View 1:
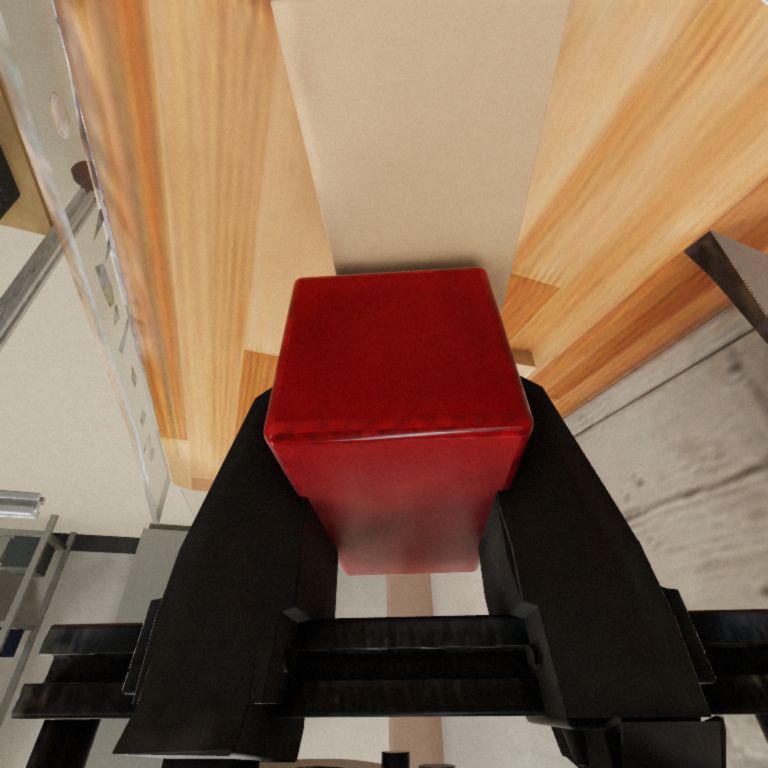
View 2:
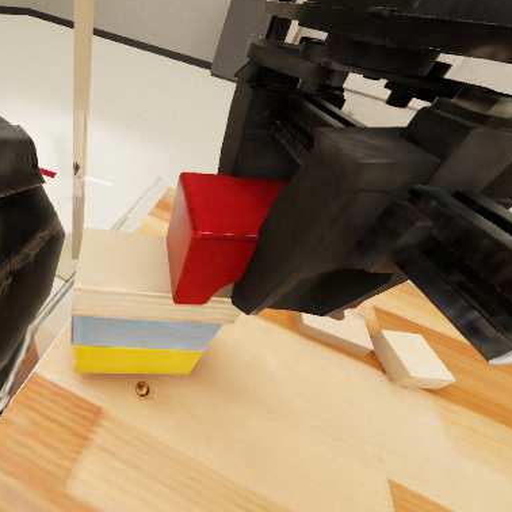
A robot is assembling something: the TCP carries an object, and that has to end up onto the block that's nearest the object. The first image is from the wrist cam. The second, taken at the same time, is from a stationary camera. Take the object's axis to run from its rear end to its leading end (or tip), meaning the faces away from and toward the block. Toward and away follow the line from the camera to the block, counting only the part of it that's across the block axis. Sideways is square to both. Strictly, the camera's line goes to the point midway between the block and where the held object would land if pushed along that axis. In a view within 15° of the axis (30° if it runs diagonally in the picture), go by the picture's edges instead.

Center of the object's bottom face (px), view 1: (398, 389)
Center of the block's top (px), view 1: (423, 250)
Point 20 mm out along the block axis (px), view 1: (434, 352)
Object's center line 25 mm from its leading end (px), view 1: (403, 502)
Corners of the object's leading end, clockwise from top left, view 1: (292, 273), (487, 259), (459, 456), (349, 460)
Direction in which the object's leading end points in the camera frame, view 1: [-0.01, -0.78, 0.63]
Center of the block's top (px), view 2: (162, 261)
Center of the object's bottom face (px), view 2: (252, 272)
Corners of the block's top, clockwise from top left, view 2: (83, 226), (228, 242), (251, 301), (72, 287)
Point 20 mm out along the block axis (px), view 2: (177, 219)
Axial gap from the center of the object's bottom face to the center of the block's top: 5 mm
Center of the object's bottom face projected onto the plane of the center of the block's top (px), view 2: (246, 281)
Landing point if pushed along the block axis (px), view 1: (397, 370)

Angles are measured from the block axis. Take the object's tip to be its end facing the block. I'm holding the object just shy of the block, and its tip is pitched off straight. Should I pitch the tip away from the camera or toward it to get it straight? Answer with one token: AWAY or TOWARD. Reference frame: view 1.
TOWARD

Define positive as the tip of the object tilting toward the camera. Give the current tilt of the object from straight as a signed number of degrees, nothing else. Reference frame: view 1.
-5

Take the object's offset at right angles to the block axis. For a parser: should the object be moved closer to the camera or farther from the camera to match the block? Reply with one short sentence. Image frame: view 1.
It should be moved closer to the camera.

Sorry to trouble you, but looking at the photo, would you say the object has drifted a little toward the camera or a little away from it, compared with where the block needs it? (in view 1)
away

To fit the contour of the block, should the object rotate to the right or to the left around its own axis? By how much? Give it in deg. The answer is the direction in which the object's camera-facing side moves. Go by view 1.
Left, 1°
